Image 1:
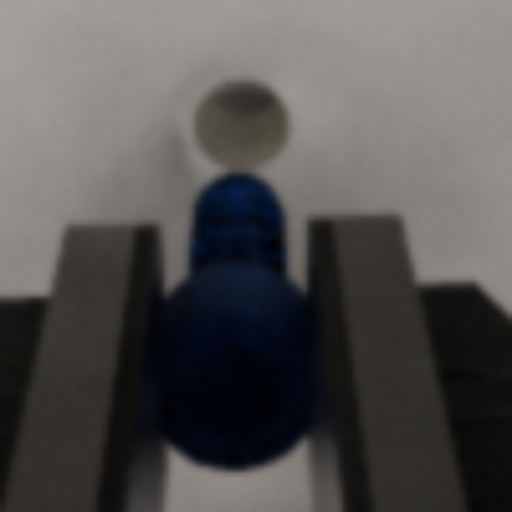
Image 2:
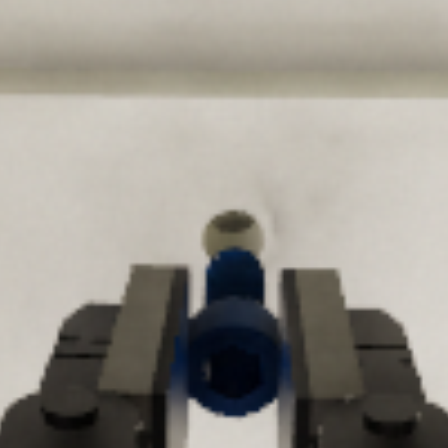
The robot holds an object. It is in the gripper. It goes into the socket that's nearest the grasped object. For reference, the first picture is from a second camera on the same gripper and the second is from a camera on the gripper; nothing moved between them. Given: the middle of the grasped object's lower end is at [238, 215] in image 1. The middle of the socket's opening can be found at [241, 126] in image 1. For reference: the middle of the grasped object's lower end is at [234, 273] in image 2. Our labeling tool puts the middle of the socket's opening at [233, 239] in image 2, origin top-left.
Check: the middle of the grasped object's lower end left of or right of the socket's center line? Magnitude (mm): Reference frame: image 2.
0 mm
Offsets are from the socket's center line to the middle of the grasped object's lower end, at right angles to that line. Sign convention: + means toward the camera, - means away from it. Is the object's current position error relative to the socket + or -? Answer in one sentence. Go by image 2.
The error is +.
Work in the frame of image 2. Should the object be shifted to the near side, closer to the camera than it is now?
No
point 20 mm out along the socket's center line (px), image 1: [235, 222]
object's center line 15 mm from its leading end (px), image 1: [237, 302]
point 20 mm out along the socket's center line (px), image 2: [235, 298]
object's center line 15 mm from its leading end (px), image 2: [234, 323]
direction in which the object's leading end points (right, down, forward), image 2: [0.00, -0.25, 0.97]
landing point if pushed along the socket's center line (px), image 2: [233, 229]
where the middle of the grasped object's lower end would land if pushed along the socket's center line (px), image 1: [242, 142]
